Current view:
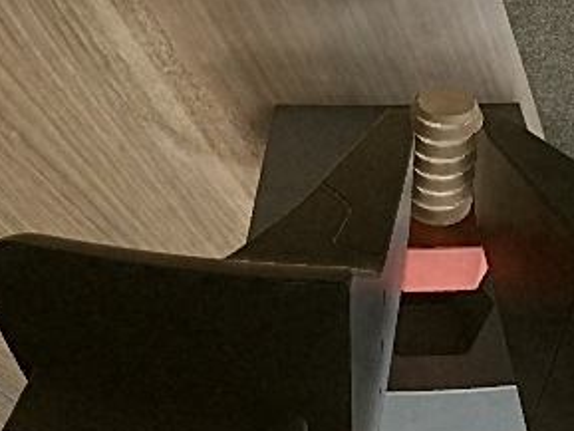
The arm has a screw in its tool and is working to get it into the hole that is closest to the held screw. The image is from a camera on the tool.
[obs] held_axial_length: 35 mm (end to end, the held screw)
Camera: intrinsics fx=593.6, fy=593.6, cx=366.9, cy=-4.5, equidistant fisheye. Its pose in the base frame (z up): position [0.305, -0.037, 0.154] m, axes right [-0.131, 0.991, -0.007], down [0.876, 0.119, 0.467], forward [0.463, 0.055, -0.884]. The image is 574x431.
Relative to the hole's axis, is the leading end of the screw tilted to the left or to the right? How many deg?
0°
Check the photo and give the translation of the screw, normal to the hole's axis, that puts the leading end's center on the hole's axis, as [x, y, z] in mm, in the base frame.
[-0.1, 0.8, -2.1]
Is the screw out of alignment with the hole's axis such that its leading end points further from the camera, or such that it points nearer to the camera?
nearer
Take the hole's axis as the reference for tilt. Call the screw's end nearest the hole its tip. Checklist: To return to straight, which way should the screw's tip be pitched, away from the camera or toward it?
The tip should be pitched 6° away from the camera.
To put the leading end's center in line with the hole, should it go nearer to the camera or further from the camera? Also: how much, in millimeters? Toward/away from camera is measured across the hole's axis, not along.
further, 2 mm
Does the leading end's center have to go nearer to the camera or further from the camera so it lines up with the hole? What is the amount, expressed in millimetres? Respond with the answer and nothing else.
further, 2 mm
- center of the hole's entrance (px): (429, 305)
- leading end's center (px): (433, 247)
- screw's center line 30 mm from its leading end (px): (445, 125)
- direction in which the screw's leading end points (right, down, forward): [-0.01, 0.93, 0.37]
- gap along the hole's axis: 26 mm
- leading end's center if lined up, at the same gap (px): (436, 239)
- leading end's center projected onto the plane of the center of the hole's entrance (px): (426, 313)
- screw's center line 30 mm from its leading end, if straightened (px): (444, 136)
